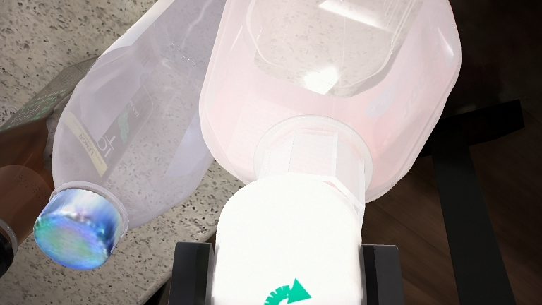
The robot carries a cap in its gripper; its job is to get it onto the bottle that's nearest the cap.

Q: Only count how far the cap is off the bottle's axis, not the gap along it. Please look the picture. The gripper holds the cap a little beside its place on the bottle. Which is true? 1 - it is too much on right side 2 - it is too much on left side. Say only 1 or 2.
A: 2
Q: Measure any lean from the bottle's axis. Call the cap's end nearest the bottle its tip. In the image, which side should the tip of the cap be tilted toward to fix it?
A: Right
